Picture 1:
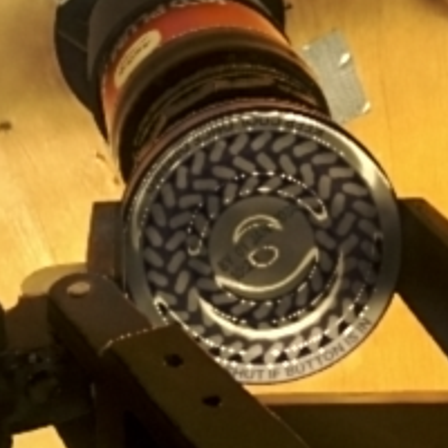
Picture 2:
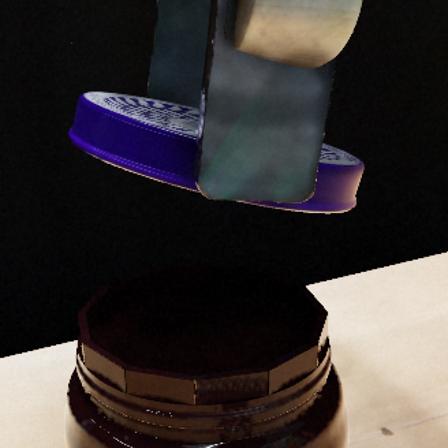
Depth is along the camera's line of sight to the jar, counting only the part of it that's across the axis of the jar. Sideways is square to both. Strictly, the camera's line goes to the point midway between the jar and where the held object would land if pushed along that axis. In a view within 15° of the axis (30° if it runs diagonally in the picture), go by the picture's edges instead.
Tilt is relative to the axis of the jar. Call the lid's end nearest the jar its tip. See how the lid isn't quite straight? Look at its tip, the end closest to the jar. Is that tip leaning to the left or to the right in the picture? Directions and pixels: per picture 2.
Left

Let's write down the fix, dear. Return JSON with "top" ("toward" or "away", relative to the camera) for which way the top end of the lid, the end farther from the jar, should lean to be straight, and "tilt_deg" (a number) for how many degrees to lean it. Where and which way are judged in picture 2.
{"top": "toward", "tilt_deg": 7.3}

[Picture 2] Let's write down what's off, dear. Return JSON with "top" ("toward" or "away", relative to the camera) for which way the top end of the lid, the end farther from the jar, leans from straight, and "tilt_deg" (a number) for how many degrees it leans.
{"top": "away", "tilt_deg": 7.3}

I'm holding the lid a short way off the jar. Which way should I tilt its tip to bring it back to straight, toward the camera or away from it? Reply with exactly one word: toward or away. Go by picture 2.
away

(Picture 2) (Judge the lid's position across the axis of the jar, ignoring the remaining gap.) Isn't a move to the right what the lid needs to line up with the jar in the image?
No

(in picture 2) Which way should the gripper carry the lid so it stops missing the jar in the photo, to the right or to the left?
It should carry it to the left.

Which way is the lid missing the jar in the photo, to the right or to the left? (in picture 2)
It's missing it to the right.

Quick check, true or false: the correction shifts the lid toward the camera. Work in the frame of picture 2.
True
